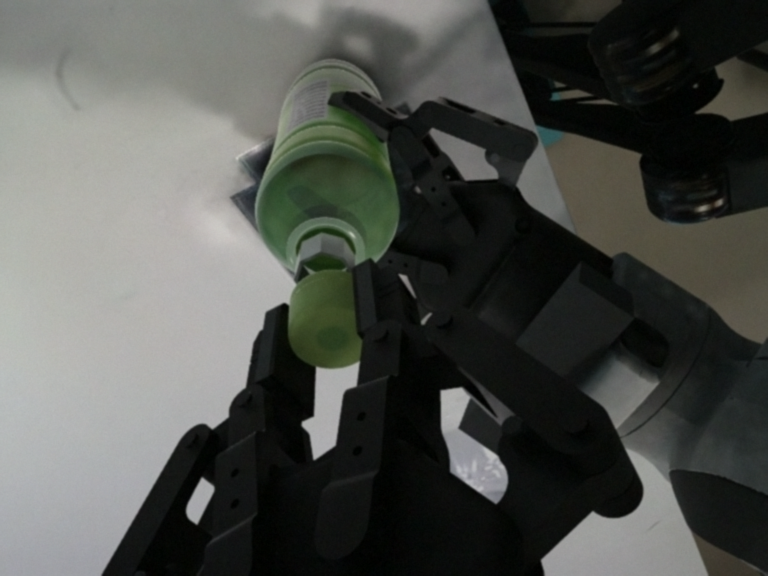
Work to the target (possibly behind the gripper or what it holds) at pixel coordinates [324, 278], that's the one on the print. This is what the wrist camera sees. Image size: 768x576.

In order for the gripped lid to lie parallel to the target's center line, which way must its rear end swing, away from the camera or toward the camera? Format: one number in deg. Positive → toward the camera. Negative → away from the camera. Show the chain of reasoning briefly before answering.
Leading end at (332, 304)
10 mm back along its center line: (332, 322)
If it were straight, that would be at (331, 322)
The difference has a component of 0.6 px away from the camera
At about 2.38 px/mm, that's 0.6 / 2.38 = 0.3 mm
Its rear end leans asin(0.3 / 10) = 2° that way, so its leading end points toward the camera
So: +2
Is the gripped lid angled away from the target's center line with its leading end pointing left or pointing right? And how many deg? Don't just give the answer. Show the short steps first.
Leading end at (332, 304)
10 mm back along its center line: (332, 322)
If it were straight, that would be at (331, 322)
The difference has a component of 0.8 px right
At about 3.03 px/mm, that's 0.8 / 3.03 = 0.3 mm
Its rear end leans asin(0.3 / 10) = 2° that way, so its leading end points left
So: 2° left
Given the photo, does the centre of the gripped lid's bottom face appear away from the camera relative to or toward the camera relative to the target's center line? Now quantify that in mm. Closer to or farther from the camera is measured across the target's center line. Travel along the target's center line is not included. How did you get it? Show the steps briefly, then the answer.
Leading end at (332, 304), target at (324, 278)
Gap along the axis ≈ 27.2 mm
Pushed straight on, it lands at (333, 262)
Its miss has a component of 15.8 px toward the camera
Scale that way ≈ 2.17 px/mm
Offset = 15.8 / 2.17 = 7.3 mm
So: 7.3 mm toward
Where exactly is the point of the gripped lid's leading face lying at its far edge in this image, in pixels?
(330, 336)
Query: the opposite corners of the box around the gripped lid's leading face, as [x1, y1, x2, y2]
[289, 269, 374, 336]
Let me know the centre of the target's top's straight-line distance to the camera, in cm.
22.9 cm
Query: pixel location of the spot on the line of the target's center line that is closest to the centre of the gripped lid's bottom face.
(322, 320)
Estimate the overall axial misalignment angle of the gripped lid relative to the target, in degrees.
2
